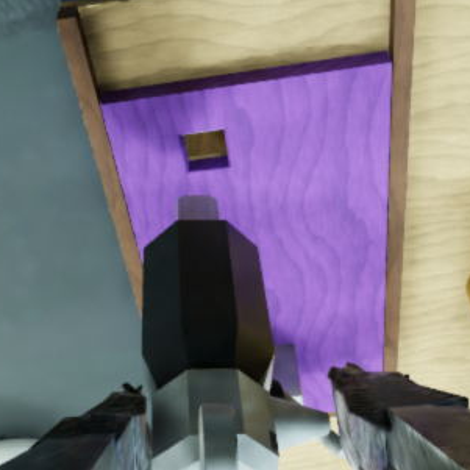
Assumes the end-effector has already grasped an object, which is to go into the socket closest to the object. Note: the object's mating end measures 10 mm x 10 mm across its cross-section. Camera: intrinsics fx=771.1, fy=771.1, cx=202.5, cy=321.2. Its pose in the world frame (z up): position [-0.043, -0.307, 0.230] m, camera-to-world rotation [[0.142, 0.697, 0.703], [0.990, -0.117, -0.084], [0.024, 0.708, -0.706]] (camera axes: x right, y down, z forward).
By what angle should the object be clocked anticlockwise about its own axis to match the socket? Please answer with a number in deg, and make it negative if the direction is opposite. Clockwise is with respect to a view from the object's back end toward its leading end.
10
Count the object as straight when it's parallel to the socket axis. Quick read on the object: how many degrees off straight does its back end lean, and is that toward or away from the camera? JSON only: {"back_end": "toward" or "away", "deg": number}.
{"back_end": "toward", "deg": 2}
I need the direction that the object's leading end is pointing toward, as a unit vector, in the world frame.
[0.04, -0.03, -1.00]
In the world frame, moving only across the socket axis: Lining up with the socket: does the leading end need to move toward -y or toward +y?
+y
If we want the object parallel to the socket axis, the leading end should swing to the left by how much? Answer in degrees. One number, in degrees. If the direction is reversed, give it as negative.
-1
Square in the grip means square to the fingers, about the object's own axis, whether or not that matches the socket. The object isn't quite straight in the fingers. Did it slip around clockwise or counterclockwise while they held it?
It slipped around clockwise, 5 degrees.
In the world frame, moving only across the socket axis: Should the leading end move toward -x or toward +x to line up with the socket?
-x
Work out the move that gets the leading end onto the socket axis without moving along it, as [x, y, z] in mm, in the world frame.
[-4.6, 3.6, 0.0]
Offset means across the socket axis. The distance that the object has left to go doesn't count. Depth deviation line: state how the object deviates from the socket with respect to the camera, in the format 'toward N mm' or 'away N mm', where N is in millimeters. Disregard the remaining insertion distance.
away 5.0 mm
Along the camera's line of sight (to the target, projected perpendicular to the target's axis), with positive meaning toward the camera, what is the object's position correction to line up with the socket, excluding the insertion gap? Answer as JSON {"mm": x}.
{"mm": 5.0}
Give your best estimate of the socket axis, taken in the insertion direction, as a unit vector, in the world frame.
[0.00, 0.00, -1.00]
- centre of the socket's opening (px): (205, 152)
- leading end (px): (196, 206)
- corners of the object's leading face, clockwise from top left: (180, 193), (212, 193), (211, 219), (179, 219)
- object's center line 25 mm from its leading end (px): (200, 268)
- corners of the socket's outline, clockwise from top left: (180, 136), (224, 129), (230, 167), (187, 173)
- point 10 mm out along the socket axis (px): (206, 173)
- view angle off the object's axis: 34°
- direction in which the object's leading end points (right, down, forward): [-0.05, -0.68, 0.74]
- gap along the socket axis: 17.2 mm
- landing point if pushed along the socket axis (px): (194, 168)
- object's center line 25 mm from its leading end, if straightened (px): (197, 271)
